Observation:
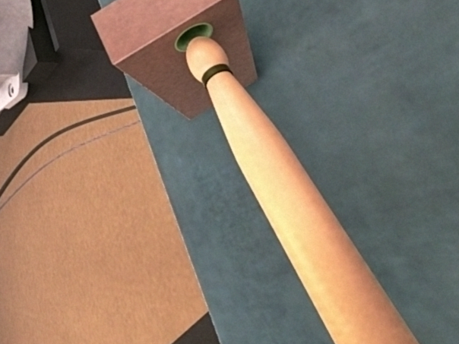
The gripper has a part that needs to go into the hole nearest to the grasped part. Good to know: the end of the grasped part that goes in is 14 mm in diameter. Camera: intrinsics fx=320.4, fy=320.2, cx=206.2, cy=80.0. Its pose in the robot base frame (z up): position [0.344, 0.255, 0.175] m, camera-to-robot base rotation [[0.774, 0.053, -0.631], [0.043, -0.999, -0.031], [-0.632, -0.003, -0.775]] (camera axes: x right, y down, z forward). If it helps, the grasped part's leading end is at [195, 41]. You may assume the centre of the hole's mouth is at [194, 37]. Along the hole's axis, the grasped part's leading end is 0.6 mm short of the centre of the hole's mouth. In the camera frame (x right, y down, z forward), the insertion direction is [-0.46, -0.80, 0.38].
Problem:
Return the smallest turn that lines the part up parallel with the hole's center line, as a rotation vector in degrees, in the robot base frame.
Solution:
[7, 6, -6]

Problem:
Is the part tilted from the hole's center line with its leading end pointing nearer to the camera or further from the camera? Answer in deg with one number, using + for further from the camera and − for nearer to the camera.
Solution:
11

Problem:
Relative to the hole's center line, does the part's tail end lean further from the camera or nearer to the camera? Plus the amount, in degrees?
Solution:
11 deg nearer

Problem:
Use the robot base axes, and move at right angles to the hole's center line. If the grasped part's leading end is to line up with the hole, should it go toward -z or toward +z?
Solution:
+z

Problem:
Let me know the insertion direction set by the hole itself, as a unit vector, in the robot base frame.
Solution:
[-0.64, 0.77, 0.00]

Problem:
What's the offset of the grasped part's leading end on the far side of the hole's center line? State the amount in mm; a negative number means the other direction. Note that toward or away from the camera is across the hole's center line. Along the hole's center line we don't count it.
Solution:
2

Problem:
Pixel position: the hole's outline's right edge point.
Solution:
[210, 27]

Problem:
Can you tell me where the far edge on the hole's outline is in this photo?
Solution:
[198, 45]

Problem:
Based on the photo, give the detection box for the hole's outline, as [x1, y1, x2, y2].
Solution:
[176, 24, 211, 50]

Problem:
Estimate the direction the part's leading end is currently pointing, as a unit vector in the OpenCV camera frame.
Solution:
[-0.41, -0.72, 0.55]

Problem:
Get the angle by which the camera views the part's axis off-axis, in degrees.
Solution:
49

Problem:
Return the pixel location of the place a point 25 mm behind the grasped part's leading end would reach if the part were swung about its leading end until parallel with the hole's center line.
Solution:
[227, 94]

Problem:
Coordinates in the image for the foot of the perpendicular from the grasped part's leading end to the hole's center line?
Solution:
[194, 39]

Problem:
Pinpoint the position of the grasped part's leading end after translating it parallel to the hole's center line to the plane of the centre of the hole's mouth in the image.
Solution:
[194, 40]
